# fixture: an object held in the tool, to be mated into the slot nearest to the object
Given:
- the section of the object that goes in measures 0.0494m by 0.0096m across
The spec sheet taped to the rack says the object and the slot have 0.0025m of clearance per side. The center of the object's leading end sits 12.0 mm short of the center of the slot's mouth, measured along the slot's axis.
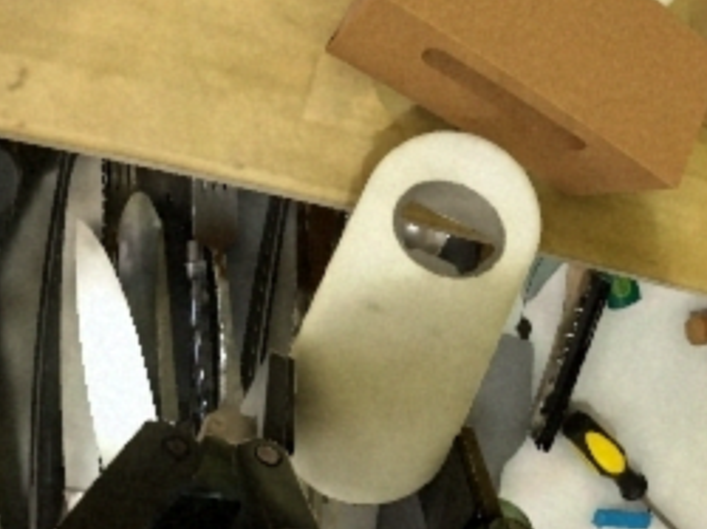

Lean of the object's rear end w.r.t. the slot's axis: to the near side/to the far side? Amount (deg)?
0.2° to the near side
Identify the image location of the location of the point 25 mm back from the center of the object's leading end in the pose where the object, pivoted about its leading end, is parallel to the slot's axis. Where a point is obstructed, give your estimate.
x=450, y=222
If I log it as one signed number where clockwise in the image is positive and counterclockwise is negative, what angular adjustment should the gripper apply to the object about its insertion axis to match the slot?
14.1°
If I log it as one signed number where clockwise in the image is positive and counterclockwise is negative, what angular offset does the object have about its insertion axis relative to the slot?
-14.1°
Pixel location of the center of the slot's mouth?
x=505, y=102
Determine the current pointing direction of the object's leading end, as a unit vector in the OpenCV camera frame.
[0.40, -0.91, 0.11]
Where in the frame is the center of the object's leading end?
x=487, y=141
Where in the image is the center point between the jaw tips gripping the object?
x=359, y=410
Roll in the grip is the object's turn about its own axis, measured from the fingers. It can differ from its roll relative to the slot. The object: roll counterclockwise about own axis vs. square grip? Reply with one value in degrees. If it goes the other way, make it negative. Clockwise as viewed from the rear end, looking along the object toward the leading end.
+13.4
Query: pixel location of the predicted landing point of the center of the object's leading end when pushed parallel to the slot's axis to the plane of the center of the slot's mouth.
x=504, y=105
